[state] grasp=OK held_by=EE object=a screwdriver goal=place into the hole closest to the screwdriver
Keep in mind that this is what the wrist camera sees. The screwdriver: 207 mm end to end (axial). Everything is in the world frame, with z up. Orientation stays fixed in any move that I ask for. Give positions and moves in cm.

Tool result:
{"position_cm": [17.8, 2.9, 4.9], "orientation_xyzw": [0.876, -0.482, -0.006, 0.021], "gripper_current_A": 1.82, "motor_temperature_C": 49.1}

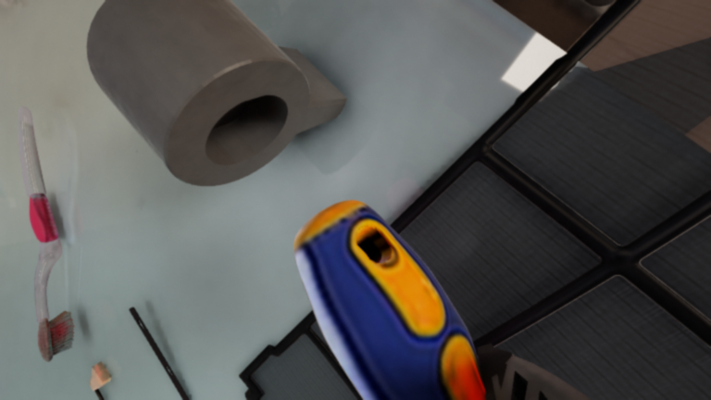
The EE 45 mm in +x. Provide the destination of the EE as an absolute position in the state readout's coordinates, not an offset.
[22.3, 2.9, 4.9]
